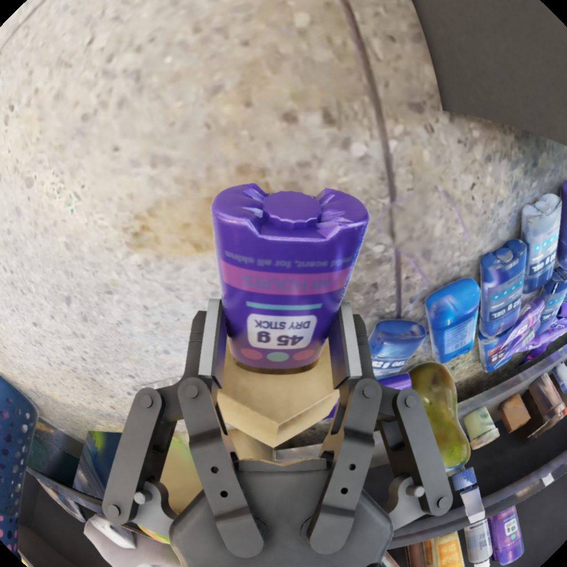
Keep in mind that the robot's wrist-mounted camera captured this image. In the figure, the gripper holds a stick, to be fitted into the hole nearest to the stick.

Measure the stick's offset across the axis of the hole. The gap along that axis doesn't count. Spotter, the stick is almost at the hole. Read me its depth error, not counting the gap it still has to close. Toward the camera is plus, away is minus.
+2 mm
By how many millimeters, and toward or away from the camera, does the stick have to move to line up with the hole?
2 mm away from the camera.
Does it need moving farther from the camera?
Yes.
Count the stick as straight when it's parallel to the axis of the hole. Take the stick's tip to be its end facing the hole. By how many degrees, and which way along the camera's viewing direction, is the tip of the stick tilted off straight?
9° away from the camera
